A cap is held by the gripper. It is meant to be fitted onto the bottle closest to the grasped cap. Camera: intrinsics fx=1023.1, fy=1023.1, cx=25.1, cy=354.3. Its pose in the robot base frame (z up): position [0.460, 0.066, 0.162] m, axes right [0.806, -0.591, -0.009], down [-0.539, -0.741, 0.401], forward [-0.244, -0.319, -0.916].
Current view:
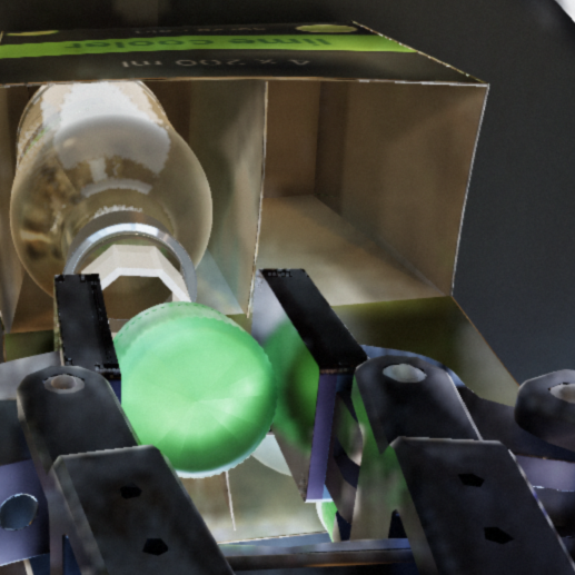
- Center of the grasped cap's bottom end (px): (178, 377)
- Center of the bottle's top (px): (135, 319)
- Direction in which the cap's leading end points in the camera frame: [-0.02, -0.19, 0.98]
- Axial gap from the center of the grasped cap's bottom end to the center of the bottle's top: 16.7 mm
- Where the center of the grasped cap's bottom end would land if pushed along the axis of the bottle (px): (166, 338)
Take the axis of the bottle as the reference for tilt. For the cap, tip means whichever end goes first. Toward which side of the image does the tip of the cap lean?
Left
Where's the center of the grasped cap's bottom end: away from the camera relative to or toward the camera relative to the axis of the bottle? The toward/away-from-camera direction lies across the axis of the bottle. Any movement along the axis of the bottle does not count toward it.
Away
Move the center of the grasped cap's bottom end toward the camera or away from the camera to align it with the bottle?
Toward
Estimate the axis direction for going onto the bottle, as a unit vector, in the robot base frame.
[0.00, 0.00, -1.00]
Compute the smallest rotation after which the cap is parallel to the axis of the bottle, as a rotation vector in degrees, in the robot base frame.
[9, -9, 0]
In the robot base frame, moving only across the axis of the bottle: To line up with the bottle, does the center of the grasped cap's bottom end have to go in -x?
Yes
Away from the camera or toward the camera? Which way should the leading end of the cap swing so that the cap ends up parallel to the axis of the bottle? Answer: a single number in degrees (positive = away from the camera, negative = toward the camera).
-11.8
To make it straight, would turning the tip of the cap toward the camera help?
Yes
